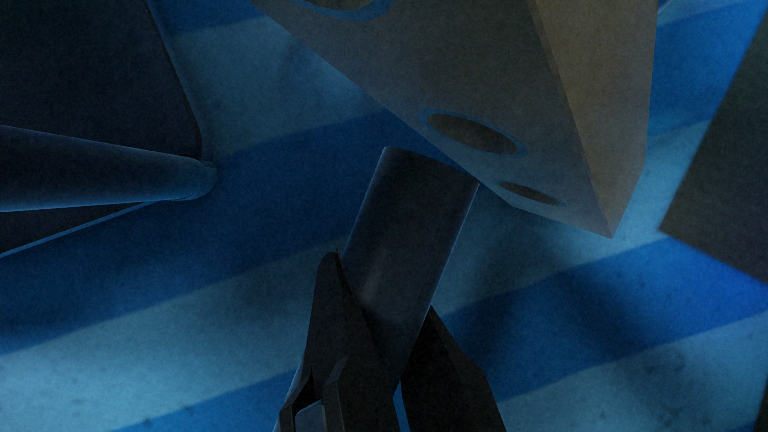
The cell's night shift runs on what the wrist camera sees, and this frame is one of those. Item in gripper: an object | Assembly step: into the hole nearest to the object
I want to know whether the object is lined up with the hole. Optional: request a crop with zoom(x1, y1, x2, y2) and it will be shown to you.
zoom(250, 0, 640, 390)
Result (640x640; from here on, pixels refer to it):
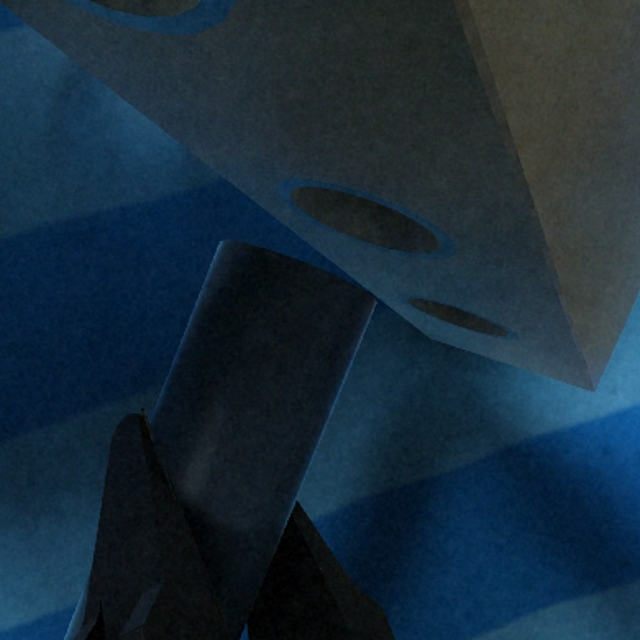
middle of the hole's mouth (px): (362, 222)
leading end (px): (296, 273)
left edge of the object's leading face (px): (220, 244)
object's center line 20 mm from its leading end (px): (251, 387)
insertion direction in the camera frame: [0.38, -0.92, -0.05]
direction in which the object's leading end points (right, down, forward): [0.37, -0.93, -0.04]
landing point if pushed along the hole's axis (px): (333, 184)

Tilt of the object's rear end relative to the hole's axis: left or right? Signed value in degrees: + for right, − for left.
1

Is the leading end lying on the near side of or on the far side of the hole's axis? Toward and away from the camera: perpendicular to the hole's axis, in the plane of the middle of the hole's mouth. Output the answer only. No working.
near side
